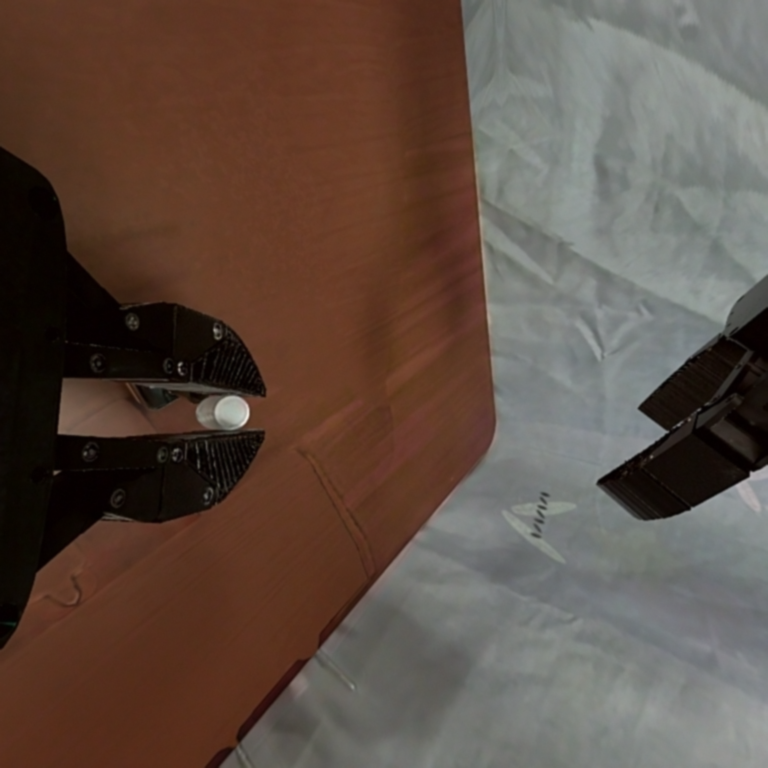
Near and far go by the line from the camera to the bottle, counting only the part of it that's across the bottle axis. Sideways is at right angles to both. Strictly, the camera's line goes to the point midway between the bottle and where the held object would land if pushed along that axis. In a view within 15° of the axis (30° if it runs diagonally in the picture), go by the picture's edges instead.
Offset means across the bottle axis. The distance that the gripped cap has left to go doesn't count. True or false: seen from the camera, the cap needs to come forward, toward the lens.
True
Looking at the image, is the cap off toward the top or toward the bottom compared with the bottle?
It's off toward the bottom of the image.
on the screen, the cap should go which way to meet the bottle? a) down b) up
b
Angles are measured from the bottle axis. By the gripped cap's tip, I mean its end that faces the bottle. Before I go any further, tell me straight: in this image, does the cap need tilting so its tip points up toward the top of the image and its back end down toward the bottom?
Yes
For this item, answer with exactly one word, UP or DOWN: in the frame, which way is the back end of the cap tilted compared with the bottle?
UP
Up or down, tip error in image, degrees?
Down 7°
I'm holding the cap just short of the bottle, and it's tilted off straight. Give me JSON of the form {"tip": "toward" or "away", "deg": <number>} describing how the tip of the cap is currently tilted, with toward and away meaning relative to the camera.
{"tip": "away", "deg": 16}
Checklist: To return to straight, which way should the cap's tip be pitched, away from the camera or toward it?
The tip should be pitched 16° toward the camera.
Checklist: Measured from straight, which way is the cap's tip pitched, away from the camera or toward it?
The tip is pitched 16° away from the camera.
